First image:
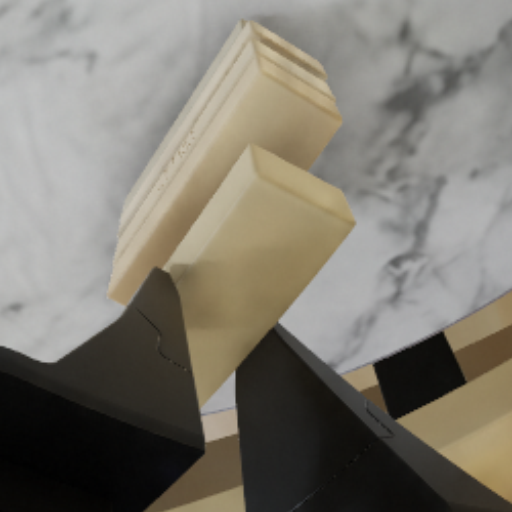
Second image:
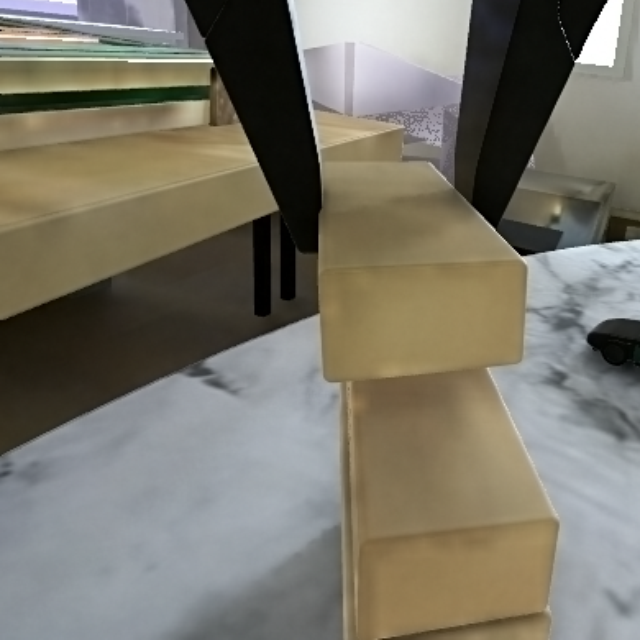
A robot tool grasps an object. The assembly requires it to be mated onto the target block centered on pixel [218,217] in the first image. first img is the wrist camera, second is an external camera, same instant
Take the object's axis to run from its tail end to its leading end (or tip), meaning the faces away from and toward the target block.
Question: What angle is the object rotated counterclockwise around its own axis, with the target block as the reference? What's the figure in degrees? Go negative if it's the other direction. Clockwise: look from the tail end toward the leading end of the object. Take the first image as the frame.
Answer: +1
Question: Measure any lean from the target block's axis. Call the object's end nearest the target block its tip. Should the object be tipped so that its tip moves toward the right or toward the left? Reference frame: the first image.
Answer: Its tip should move toward the right.
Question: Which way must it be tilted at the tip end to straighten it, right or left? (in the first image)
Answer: right
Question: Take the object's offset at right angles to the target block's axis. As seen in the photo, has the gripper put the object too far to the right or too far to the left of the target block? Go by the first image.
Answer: It has put it too far to the left.
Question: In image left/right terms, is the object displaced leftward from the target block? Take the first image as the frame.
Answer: Yes
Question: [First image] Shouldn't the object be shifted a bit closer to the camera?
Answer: Yes
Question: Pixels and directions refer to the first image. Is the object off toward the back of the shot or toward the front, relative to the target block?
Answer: Toward the back
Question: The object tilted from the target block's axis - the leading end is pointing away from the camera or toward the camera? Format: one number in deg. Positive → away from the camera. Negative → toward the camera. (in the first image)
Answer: -3
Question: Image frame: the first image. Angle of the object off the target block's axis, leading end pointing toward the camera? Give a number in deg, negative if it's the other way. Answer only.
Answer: +3
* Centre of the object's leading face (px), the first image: (206, 290)
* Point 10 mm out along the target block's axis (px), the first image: (218, 238)
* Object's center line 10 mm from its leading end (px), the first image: (207, 318)
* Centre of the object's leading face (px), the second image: (395, 274)
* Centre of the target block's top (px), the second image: (423, 374)
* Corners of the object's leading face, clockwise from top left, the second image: (322, 223), (430, 219), (525, 366), (323, 387)
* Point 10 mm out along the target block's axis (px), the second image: (427, 319)
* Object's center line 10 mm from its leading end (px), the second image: (394, 219)
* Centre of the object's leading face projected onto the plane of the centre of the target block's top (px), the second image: (392, 343)
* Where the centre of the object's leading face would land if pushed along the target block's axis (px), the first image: (206, 260)
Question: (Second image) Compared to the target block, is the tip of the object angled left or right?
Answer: Right.
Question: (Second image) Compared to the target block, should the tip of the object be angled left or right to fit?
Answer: Left.
